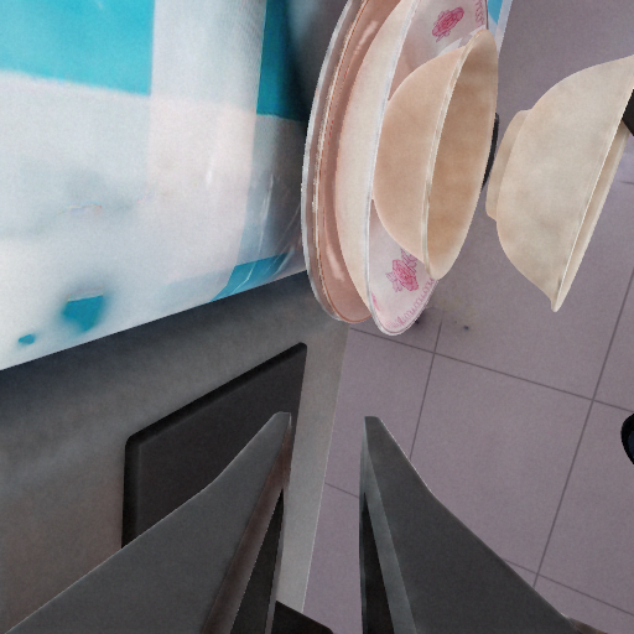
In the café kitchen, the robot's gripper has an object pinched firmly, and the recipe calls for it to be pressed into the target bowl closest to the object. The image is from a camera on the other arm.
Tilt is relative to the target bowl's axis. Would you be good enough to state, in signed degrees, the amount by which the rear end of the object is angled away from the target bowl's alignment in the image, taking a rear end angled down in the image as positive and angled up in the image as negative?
+4°

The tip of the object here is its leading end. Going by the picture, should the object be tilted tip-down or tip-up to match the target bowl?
tip-down

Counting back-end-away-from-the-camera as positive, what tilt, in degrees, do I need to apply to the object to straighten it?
3 degrees

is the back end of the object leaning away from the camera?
no

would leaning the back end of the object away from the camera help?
yes

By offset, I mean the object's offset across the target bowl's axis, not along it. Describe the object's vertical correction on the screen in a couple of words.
Move it down

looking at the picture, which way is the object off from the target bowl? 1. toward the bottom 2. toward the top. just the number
2

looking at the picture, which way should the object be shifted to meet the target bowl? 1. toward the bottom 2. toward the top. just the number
1
